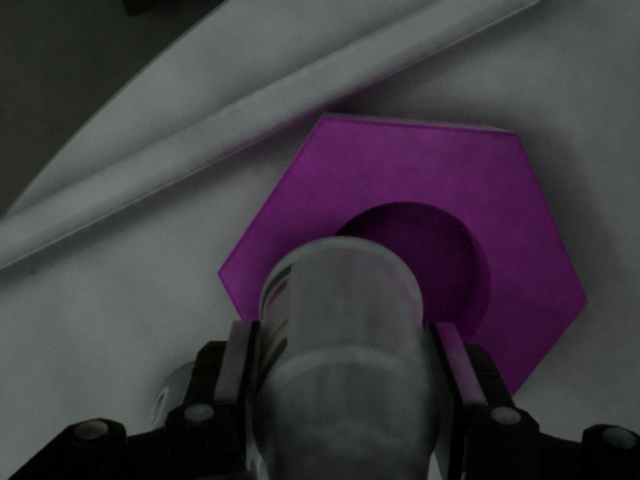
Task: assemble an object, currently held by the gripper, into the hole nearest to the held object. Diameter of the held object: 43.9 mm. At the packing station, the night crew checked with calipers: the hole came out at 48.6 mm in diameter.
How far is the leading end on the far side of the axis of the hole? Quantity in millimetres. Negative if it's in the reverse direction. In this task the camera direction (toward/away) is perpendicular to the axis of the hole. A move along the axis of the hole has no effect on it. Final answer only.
+1

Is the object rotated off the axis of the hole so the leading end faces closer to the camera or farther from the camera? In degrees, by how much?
Closer, 11 deg

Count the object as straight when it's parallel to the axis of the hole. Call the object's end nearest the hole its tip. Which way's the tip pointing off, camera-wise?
Toward the camera.

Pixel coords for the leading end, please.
(340, 309)

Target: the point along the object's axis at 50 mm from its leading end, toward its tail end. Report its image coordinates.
(346, 425)

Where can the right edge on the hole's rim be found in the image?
(490, 271)

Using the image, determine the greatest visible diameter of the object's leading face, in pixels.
162 px

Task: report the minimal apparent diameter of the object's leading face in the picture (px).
142 px

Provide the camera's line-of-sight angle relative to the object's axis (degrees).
29 deg

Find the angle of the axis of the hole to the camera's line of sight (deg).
17 deg

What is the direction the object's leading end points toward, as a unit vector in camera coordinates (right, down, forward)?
[0.00, -0.39, 0.92]

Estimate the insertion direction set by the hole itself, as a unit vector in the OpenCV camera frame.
[0.01, -0.21, 0.98]

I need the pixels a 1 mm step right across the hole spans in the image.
3.6

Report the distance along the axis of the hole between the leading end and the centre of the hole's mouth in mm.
6 mm

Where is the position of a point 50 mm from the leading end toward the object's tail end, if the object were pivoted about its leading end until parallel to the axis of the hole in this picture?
(344, 383)

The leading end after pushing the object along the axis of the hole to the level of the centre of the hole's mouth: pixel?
(340, 302)
